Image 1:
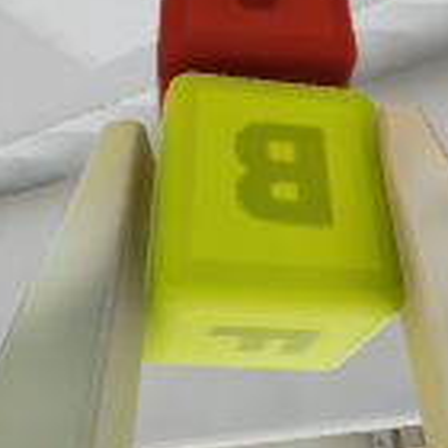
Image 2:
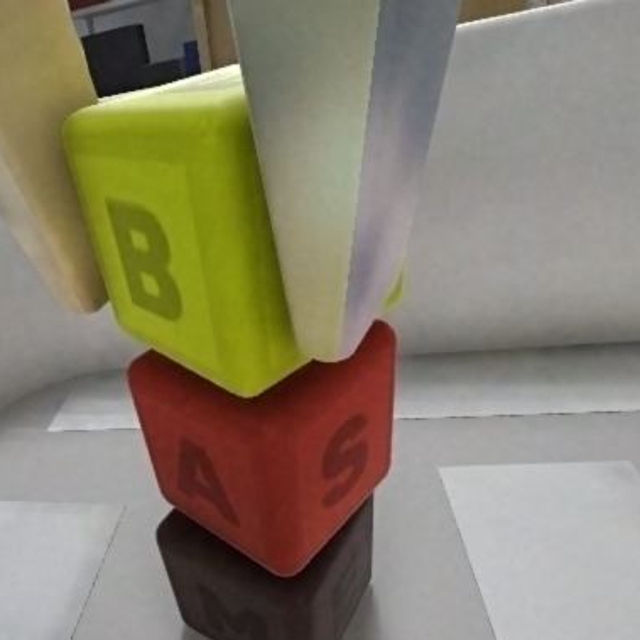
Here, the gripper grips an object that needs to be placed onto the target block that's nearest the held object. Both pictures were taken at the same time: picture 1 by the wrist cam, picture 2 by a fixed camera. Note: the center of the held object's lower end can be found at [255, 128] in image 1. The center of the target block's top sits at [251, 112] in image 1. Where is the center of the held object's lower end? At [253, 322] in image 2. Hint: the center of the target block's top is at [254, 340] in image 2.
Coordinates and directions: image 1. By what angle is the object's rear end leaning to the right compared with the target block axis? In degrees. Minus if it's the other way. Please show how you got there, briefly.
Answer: Leading end at [255, 128]
30 mm back along its center line: [259, 309]
If it were straight, that would be at [263, 310]
The difference has a component of 4.0 px to the left
At about 6.81 px/mm, that's 4.0 / 6.81 = 0.6 mm
Its rear end leans asin(0.6 / 30) = 1° that way, so its leading end points to the right
Answer: -1

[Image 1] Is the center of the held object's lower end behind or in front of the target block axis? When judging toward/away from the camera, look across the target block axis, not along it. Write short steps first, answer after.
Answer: Image 1: leading end at [255, 128], target block at [251, 112]
Image 2: leading end at [253, 322], target block at [254, 340]
Let g be the gap along the axis, d the offset away from image 1's camera, and s the offset to the right in image 1
s ≈ 0.5 mm
In image 1 it looks 2.8 mm out along the axis: 0.86 g + 0.52 d = 2.8
In image 2 it looks 0.2 mm across the axis (right is positive): 0.6 d - 0.8 s = 0.2
Solving: g = 2.7 mm, d = 1.0 mm
Answer: Behind

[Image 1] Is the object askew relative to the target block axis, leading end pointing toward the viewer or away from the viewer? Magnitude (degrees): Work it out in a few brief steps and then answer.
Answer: Leading end at [255, 128]
30 mm back along its center line: [259, 309]
If it were straight, that would be at [263, 310]
The difference has a component of 1.1 px toward the viewer
At about 2.07 px/mm, that's 1.1 / 2.07 = 0.5 mm
Its rear end leans asin(0.5 / 30) = 1° that way, so its leading end points away from the viewer
Answer: 1° away

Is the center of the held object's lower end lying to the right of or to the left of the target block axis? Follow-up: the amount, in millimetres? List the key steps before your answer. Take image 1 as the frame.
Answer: Leading end at [255, 128], target block at [251, 112]
Gap along the axis ≈ 2.7 mm
Pushed straight on, it lands at [254, 115]
Its miss has a component of 2.5 px to the right
Scale that way ≈ 5.5 px/mm
Offset = 2.5 / 5.5 = 0.5 mm
Answer: 0.5 mm right

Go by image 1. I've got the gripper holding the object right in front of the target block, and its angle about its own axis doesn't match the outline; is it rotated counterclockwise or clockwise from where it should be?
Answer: It's rotated 6° clockwise from where it should be.

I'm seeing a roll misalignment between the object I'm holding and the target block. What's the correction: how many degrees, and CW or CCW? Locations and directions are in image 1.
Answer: 6° CCW

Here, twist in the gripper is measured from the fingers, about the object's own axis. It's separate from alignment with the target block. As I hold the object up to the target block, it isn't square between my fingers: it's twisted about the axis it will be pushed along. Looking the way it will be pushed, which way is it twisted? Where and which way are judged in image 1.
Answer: Clockwise
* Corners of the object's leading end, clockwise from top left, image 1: [174, 64], [373, 85], [318, 178], [154, 164]
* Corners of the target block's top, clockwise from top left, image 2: [121, 360], [245, 286], [396, 318], [269, 423]
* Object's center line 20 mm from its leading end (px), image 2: [238, 197]
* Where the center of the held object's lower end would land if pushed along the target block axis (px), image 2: [255, 337]
